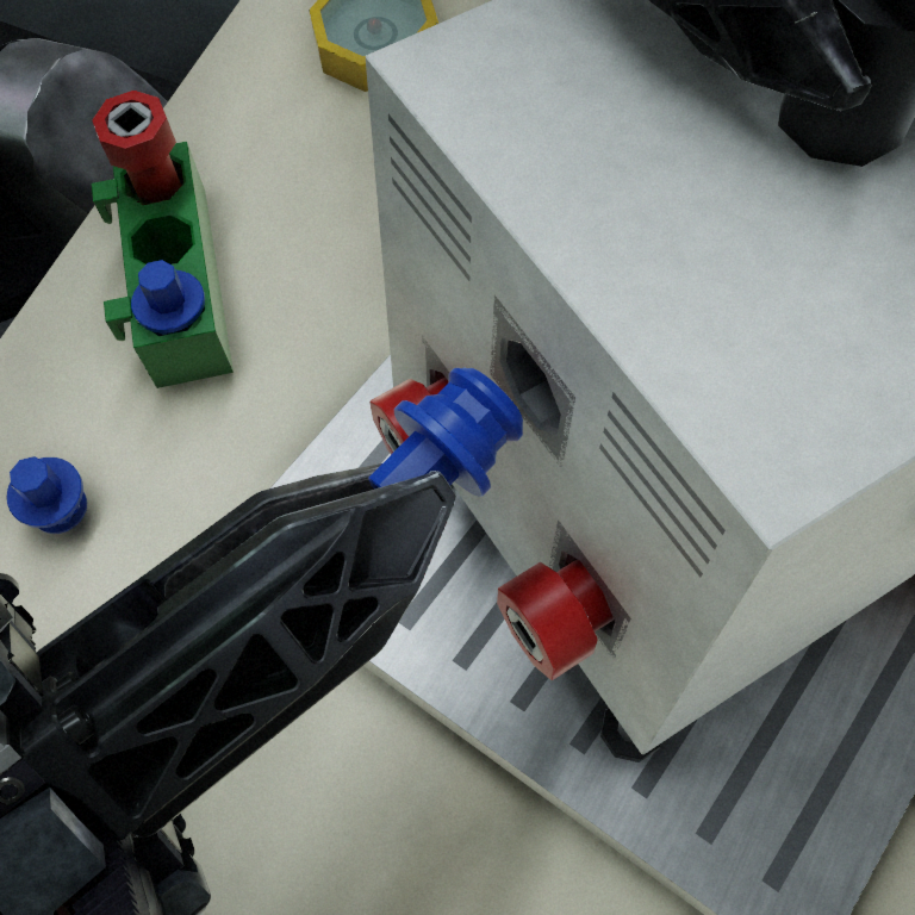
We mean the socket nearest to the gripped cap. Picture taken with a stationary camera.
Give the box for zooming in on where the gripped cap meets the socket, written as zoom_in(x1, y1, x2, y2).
zoom_in(320, 260, 650, 590)
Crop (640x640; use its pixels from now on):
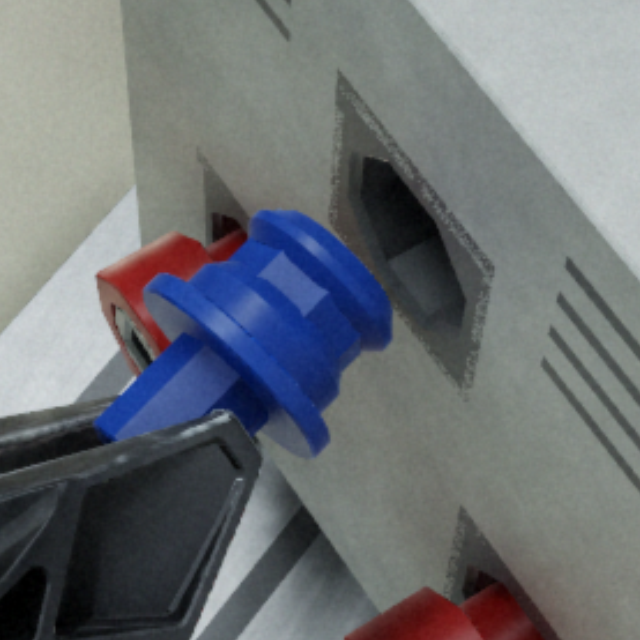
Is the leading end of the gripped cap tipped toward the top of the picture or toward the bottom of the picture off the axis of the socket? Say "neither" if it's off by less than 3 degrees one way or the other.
up
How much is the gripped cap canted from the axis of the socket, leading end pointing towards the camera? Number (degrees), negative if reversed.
4.0
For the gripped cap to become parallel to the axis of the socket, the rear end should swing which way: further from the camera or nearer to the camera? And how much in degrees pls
nearer, 4.0 degrees
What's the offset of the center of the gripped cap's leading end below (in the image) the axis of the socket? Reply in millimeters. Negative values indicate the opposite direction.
-1.6
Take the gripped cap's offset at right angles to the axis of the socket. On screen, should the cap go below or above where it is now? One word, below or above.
below
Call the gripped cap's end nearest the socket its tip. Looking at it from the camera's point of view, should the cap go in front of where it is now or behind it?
behind
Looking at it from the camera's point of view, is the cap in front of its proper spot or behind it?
front
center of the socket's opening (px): (406, 244)
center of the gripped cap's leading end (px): (337, 263)
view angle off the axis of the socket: 70.4 degrees
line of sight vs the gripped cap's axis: 76.7 degrees
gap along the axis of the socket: 10.4 mm
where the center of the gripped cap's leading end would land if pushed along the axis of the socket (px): (426, 215)
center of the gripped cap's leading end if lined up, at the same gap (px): (321, 291)
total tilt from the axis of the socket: 16.8 degrees
